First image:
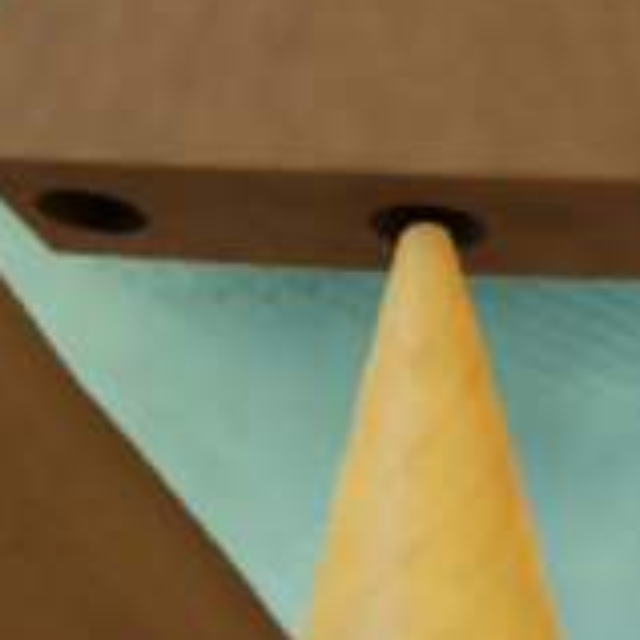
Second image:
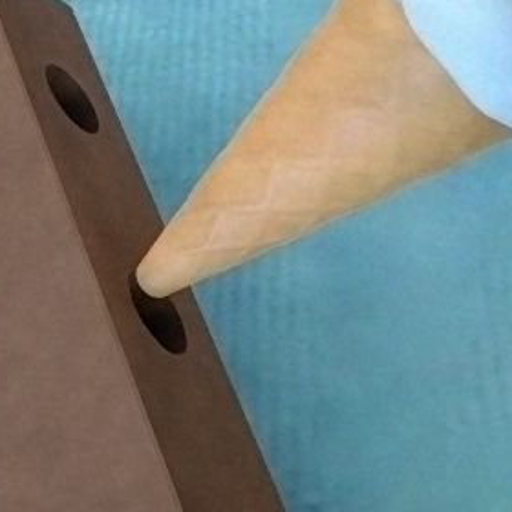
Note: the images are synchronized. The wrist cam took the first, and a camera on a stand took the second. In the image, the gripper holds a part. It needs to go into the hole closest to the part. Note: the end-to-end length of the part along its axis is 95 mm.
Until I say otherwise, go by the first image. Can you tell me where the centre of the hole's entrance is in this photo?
(428, 227)
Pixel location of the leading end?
(425, 225)
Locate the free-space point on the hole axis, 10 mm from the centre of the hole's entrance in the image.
(420, 311)
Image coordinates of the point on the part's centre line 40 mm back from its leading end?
(429, 593)
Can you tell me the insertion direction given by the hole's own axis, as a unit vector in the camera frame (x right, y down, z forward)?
[0.10, -0.88, 0.46]
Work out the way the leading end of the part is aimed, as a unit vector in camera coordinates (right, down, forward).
[0.00, -0.86, 0.51]
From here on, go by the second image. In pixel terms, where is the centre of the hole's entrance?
(157, 311)
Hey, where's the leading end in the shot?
(143, 287)
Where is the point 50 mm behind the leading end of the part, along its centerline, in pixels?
(421, 62)
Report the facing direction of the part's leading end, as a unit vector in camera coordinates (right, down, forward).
[-0.70, 0.64, 0.31]
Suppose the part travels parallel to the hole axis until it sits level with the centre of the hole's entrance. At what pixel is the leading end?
(128, 296)
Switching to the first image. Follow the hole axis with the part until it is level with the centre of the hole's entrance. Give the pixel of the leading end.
(427, 203)
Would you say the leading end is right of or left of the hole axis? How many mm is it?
left, 0.3 mm
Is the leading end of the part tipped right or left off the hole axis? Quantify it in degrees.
left, 5.7 degrees
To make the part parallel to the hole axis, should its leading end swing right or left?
right
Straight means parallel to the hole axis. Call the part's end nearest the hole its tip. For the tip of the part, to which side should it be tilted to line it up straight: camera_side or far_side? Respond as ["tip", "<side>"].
["tip", "camera_side"]
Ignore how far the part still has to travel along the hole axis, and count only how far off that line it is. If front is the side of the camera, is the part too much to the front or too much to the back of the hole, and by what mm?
Too much to the front, 7.6 mm.
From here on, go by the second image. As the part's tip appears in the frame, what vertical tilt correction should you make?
Tip tilted up
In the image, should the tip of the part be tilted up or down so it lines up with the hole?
up
